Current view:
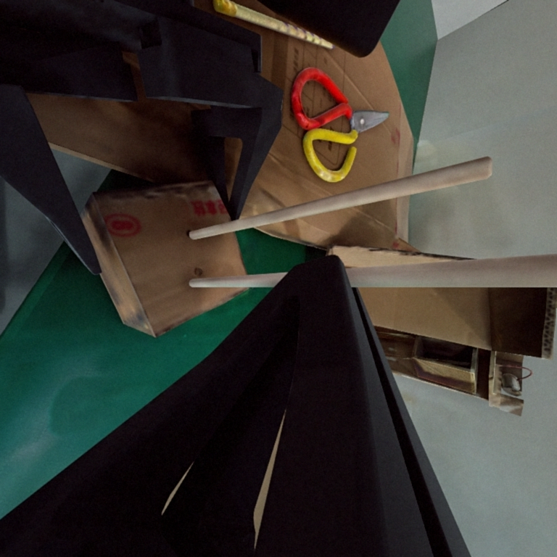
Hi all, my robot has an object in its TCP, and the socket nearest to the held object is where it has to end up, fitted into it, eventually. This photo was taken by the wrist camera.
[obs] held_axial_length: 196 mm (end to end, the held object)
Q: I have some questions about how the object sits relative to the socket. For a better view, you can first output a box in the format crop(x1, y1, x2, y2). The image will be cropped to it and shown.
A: crop(150, 250, 250, 350)
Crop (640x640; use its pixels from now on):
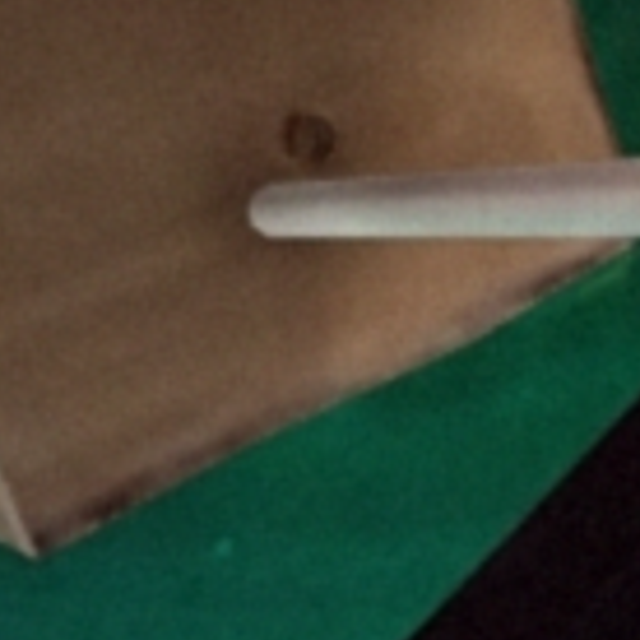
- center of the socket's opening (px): [314, 137]
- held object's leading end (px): [272, 210]
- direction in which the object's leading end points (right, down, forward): [-0.64, 0.03, 0.76]
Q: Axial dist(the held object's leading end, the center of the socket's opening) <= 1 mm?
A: no
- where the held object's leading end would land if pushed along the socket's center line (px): [257, 209]
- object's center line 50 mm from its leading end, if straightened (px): [596, 231]
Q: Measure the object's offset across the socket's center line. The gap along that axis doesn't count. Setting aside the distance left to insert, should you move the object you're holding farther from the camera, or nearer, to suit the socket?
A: Farther
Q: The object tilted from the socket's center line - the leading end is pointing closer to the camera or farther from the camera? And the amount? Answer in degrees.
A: farther, 5°
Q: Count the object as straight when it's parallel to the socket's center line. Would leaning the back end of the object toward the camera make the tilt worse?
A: Yes
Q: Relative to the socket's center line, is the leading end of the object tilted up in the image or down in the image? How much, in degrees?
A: down, 2°
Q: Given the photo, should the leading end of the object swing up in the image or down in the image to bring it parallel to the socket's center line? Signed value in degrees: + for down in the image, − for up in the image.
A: -2
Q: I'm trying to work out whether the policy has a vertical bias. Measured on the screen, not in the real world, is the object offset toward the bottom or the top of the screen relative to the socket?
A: Bottom
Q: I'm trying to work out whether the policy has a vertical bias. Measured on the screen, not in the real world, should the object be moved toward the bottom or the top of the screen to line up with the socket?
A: Top
